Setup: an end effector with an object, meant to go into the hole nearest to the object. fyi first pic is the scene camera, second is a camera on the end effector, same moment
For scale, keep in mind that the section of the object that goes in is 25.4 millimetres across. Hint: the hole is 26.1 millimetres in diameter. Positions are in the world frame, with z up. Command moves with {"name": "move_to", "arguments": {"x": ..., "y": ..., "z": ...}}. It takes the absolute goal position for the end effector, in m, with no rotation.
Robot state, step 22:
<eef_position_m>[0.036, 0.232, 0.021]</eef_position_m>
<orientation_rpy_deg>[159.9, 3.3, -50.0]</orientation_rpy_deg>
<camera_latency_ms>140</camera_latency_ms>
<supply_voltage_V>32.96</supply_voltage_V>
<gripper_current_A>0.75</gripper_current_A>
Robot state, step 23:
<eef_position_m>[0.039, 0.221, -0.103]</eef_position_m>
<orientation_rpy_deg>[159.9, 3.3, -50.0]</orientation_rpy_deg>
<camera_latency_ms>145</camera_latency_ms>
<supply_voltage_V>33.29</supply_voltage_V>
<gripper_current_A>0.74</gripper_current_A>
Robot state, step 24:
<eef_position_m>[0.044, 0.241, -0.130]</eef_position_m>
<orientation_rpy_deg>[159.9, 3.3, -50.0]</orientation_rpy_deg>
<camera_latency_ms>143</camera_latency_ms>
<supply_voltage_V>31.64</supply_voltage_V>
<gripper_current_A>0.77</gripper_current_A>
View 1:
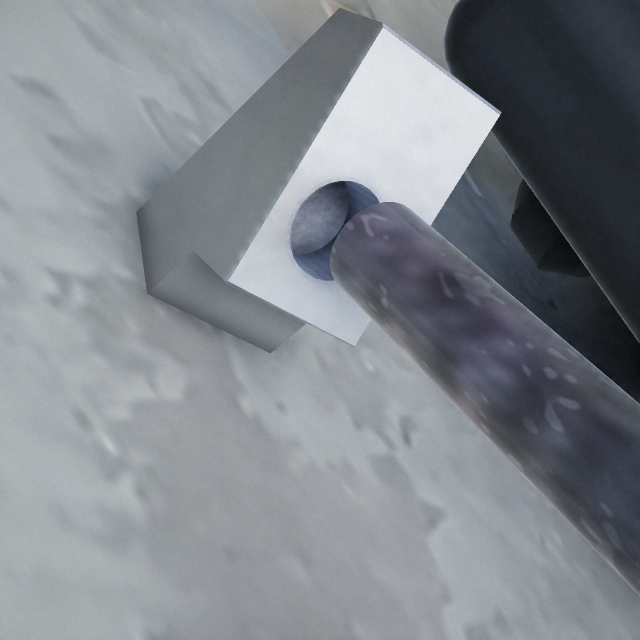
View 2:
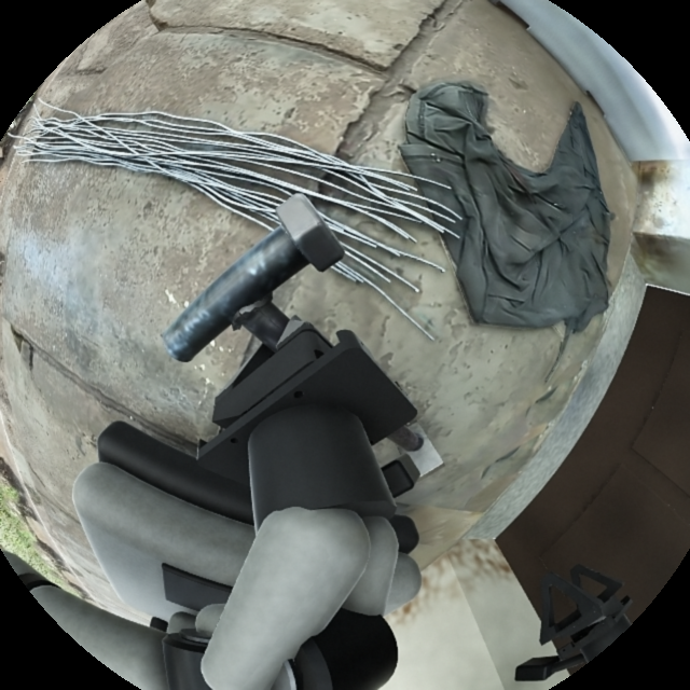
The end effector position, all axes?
[0.044, 0.241, -0.130]
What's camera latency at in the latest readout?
143 ms
